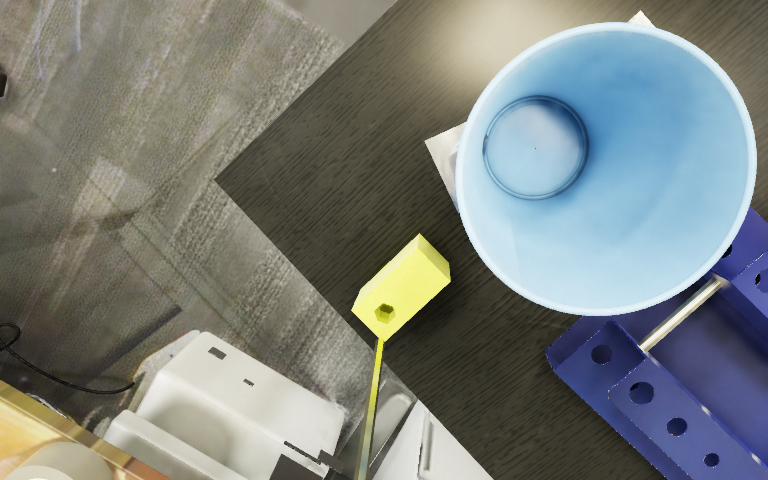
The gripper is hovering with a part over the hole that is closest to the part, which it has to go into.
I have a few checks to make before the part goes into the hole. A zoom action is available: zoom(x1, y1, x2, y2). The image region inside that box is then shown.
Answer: zoom(340, 280, 450, 390)
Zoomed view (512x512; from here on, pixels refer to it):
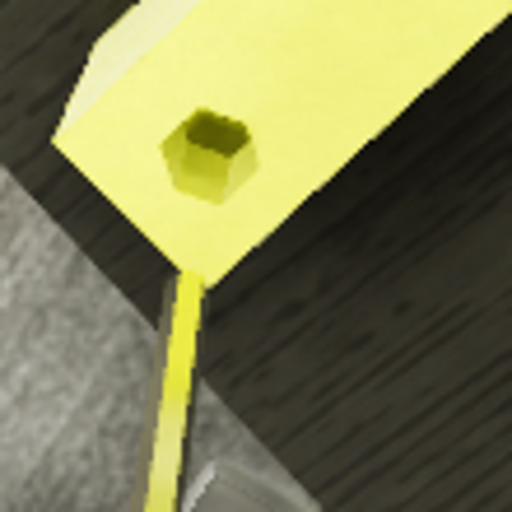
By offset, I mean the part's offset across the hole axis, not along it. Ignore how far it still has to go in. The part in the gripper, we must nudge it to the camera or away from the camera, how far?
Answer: To the camera, 8.6 mm.
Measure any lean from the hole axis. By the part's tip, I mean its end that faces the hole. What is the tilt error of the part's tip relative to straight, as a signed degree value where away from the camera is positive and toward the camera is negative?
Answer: -8°
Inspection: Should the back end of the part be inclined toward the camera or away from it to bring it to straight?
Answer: The back end should be inclined 8° toward the camera.
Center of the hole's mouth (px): (209, 156)
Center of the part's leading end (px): (188, 284)
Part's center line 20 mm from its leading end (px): (168, 387)
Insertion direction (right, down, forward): [0.08, -0.19, 0.98]
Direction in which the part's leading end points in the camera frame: [0.09, -0.33, 0.94]
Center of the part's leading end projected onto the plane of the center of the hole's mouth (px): (201, 233)
